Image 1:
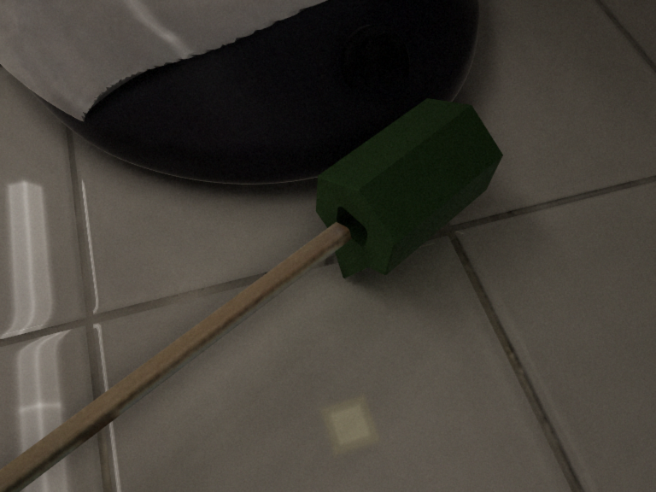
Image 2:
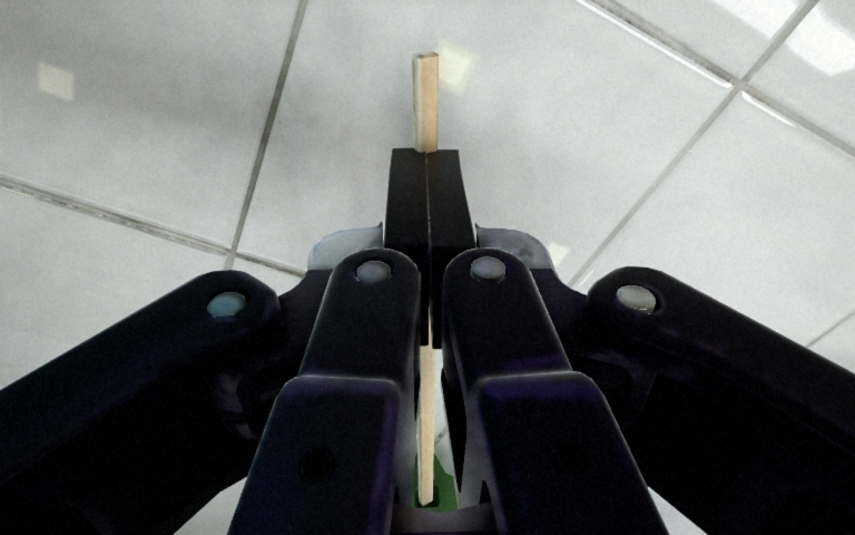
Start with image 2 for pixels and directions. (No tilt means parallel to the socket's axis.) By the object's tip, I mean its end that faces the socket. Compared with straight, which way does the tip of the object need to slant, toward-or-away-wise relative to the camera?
Toward the camera
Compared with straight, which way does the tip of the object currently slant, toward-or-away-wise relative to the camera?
Away from the camera
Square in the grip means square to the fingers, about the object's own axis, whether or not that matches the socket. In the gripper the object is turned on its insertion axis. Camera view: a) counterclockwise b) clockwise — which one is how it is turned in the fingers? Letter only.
a
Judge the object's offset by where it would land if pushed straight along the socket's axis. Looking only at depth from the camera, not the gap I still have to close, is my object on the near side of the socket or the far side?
It's on the near side.
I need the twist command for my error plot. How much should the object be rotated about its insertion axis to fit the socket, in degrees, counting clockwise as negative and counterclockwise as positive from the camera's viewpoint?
-26°
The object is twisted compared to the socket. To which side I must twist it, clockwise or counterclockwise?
Clockwise
